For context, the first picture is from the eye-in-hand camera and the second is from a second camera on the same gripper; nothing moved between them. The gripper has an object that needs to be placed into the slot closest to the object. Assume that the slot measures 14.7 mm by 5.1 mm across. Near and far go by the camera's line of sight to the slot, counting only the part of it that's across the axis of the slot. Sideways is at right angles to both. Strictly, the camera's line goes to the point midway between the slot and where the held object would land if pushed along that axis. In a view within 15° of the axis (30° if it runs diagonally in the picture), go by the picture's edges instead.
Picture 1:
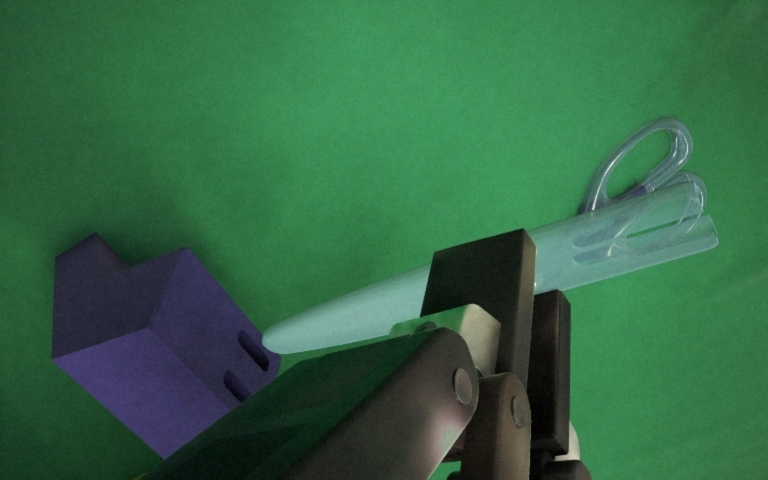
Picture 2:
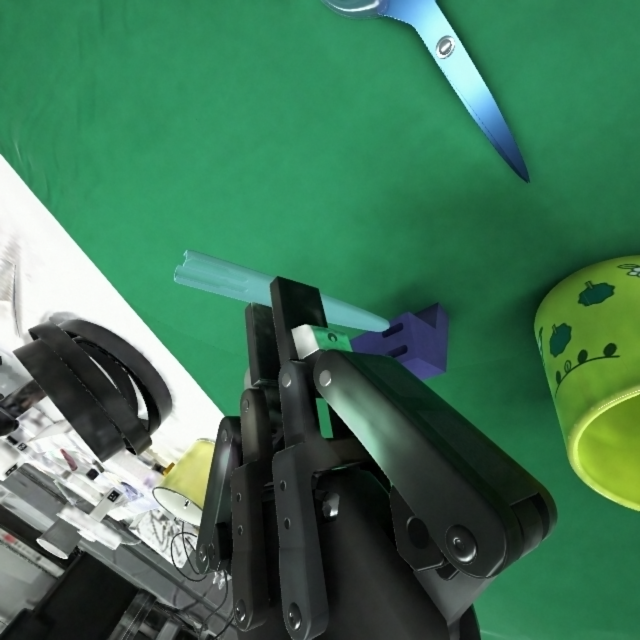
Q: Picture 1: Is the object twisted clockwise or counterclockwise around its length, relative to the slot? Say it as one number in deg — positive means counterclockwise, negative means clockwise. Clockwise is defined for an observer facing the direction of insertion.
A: 3
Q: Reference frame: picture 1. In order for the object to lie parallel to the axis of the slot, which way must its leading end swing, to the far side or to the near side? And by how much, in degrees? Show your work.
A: Leading end at x=265, y=344
50 mm back along its center line: x=422, y=297
If it were straight, that would be at x=434, y=293
The difference has a component of 9.9 px to the near side
At about 1.31 px/mm, that's 9.9 / 1.31 = 7.6 mm
Its tail end leans asin(7.6 / 50) = 9° that way, so its leading end points to the far side
So: Near side, 9°
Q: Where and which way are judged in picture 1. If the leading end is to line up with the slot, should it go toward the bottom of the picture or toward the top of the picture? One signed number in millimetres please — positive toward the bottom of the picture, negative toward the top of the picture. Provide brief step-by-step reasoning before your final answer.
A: Leading end at x=265, y=344, slot at x=253, y=350
Gap along the axis ≈ 4.0 mm
Pushed straight in, it lands at x=253, y=347
Its miss has a component of 2.8 px toward the top of the picture
Scale that way ≈ 3.7 px/mm
Offset = 2.8 / 3.7 = 0.8 mm
So: 0.8
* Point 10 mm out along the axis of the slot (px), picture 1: x=284, y=341
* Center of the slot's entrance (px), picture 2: x=392, y=330
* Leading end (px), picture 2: x=387, y=327
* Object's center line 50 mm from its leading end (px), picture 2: x=318, y=306
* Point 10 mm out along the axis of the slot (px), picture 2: x=381, y=324
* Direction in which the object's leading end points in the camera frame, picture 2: [0.78, 0.21, 0.59]
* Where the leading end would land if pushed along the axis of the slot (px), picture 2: x=391, y=329
